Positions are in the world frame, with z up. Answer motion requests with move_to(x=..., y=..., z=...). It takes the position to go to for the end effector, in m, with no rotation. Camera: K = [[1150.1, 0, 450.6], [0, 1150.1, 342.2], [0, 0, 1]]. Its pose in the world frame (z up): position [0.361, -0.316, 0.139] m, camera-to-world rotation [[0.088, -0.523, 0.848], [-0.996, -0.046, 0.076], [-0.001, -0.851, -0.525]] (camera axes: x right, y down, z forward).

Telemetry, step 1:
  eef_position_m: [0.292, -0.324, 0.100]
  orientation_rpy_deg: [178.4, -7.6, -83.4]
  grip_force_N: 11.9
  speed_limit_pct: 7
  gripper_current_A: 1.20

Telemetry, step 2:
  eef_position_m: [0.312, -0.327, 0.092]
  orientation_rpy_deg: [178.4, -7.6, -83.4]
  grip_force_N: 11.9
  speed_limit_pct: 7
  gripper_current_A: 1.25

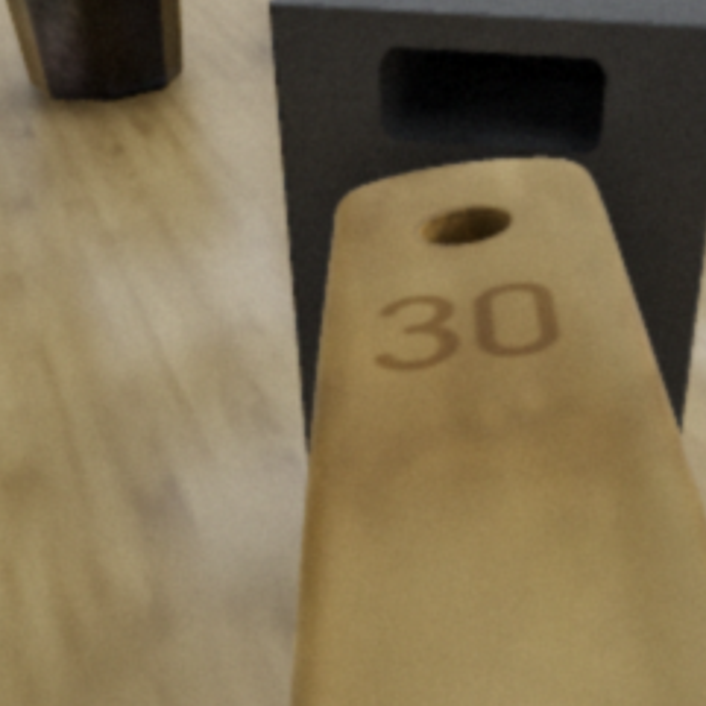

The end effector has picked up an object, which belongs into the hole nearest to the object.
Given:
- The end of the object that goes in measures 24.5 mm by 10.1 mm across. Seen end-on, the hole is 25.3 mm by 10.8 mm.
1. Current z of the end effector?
0.092 m

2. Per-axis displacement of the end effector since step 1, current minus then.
[0.020, -0.003, -0.008]

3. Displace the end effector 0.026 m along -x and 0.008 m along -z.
move_to(x=0.286, y=-0.327, z=0.084)
